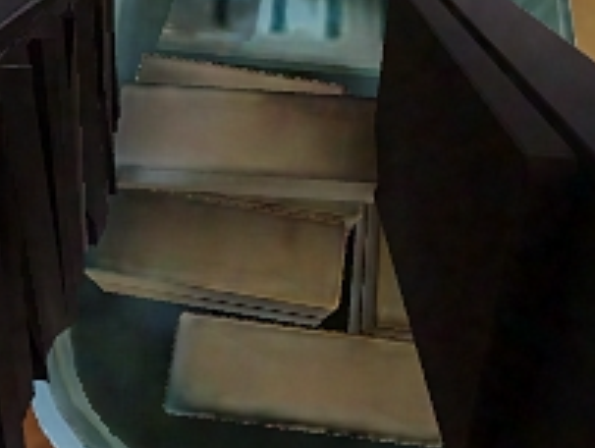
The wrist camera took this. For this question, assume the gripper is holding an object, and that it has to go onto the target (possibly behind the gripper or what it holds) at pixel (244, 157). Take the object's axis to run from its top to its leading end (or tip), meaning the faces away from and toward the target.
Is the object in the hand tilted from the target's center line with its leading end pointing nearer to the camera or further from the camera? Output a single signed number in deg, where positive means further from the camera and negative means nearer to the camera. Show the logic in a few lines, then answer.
Leading end at [247, 152]
10 mm back along its center line: [249, 116]
If it were straight, that would be at [250, 124]
The difference has a component of 7.2 px further from the camera
At about 7.79 px/mm, that's 7.2 / 7.79 = 0.9 mm
Its top leans asin(0.9 / 10) = 5° that way, so its leading end points nearer to the camera
Answer: -5
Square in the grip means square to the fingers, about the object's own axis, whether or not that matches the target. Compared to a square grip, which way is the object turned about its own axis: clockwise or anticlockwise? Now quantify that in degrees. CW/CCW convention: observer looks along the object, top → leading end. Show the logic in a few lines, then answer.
Across its leading end, its midline runs from [122, 144] to [372, 159]
Square in the fingers, that would run from [122, 147] to [371, 156]
So it's rolled about 2° clockwise
Answer: 2 degrees clockwise
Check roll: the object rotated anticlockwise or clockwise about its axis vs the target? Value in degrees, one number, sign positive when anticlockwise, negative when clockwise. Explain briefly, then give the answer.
Across its leading end, its midline runs from [122, 144] to [372, 159]
Matched to the target, that would run from [125, 132] to [371, 171]
So it's rolled about 6° anticlockwise
Answer: +6
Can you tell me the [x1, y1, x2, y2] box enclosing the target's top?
[110, 97, 371, 221]
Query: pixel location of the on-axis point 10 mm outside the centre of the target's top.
[246, 130]
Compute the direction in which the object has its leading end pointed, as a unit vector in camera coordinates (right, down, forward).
[-0.06, 0.48, 0.87]
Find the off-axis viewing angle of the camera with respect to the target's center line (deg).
19
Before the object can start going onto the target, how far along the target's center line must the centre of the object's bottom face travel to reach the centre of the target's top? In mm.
1.3 mm
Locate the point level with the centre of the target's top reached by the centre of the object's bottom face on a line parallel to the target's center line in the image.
[247, 155]
